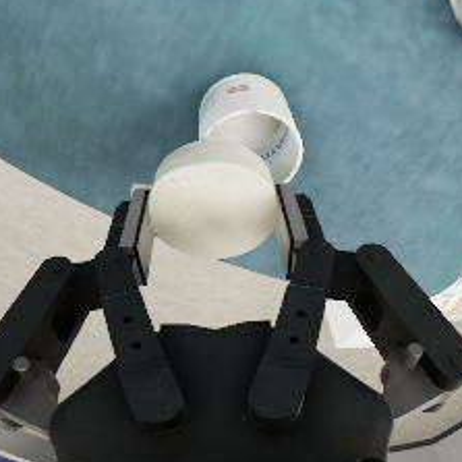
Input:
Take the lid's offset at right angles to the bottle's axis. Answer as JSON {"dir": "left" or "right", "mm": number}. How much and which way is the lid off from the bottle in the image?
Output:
{"dir": "left", "mm": 18.4}
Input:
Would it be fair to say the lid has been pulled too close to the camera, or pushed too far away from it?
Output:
pushed
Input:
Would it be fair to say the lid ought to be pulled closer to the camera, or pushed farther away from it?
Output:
pulled
